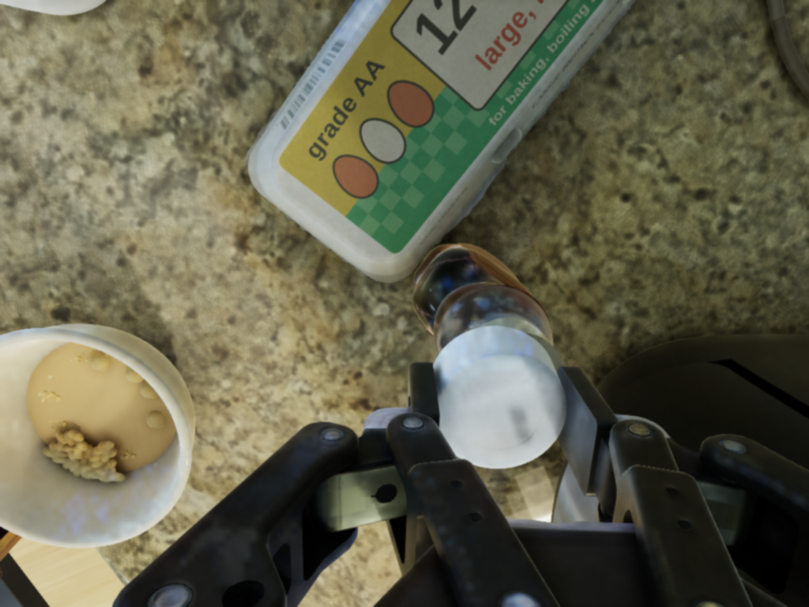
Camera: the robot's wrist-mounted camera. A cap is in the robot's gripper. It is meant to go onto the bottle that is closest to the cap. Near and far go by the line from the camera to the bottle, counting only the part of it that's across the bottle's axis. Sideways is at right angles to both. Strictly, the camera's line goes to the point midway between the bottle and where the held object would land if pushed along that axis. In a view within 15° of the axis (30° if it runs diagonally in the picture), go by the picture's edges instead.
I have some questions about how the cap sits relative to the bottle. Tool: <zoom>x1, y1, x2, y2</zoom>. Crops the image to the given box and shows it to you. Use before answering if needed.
<zoom>340, 210, 590, 460</zoom>
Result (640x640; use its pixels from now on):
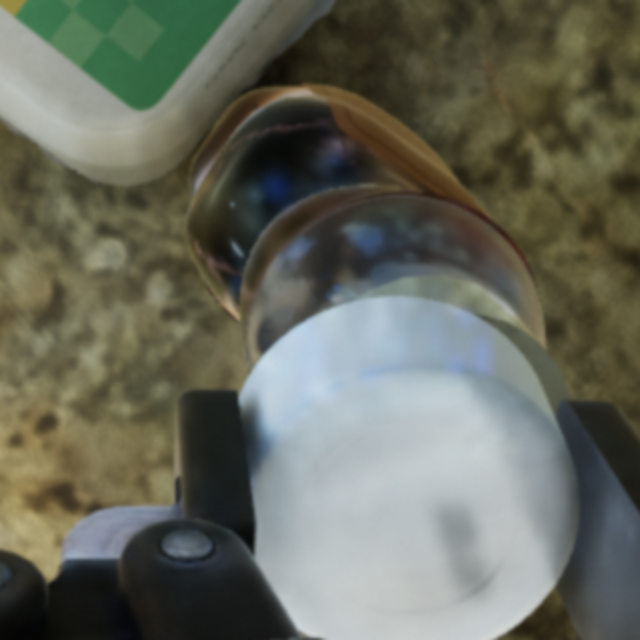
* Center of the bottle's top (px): (447, 431)
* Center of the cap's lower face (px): (388, 445)
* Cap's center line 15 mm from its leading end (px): (404, 504)
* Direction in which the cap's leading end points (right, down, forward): [0.03, -0.31, 0.95]
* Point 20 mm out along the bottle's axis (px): (485, 498)
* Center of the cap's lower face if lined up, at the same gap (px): (476, 483)
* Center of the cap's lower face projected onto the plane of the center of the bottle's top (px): (365, 396)
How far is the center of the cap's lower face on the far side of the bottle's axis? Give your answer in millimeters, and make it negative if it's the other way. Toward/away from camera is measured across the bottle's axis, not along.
-10.4
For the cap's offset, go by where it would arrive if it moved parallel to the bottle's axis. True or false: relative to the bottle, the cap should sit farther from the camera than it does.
True
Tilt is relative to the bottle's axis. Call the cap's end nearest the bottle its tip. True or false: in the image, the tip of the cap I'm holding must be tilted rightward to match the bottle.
False
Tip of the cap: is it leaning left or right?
Right.
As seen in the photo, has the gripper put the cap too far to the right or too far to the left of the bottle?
It has put it too far to the left.
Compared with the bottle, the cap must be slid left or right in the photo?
Right
